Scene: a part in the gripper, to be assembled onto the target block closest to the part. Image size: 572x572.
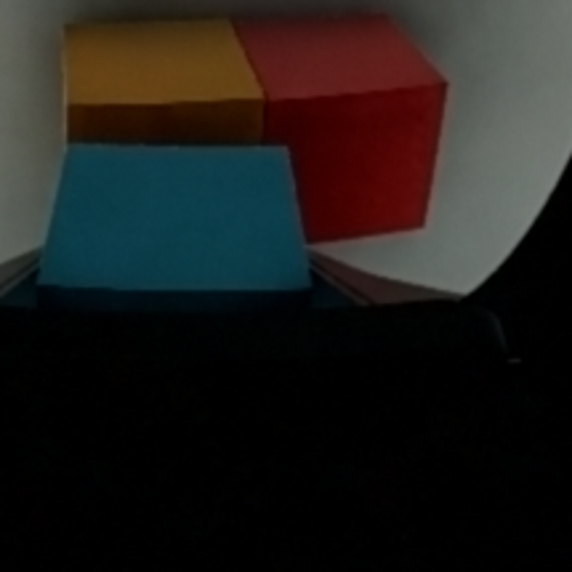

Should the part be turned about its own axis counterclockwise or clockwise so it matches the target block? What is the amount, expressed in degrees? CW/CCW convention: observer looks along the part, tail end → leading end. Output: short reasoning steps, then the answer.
Across its leading end, its midline runs from (71, 225) to (280, 228)
Matched to the target block, that would run from (71, 224) to (280, 229)
So it's rolled about 1° counterclockwise
=> 1 deg clockwise
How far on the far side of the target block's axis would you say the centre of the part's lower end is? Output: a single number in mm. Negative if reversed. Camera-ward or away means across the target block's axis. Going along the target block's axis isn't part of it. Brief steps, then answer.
Leading end at (175, 229), target block at (164, 183)
Gap along the axis ≈ 16.6 mm
Pushed straight on, it lands at (165, 182)
Its miss has a component of 0.7 px towards the camera
Scale that way ≈ 3.82 px/mm
Offset = 0.7 / 3.82 = 0.2 mm
=> -0.2
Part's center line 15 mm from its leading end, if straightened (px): (186, 277)
